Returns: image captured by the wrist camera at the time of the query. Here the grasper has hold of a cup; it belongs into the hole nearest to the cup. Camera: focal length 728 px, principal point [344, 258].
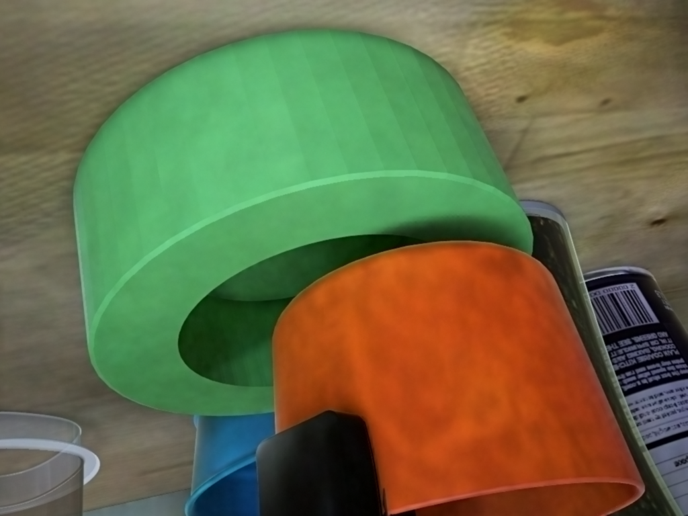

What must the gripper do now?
Swing the cup's back end 7° right, pivoting on its leading end. Move the cup 21 mm left and 7 mm away from the camera. Then push it straight in.
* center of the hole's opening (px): [323, 320]
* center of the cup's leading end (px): [410, 306]
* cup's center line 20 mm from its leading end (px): [428, 387]
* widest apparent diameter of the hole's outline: 290 px
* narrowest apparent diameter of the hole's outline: 132 px
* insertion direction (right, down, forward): [-0.27, -0.81, 0.51]
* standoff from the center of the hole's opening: 7 mm
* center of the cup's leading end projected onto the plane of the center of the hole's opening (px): [400, 281]
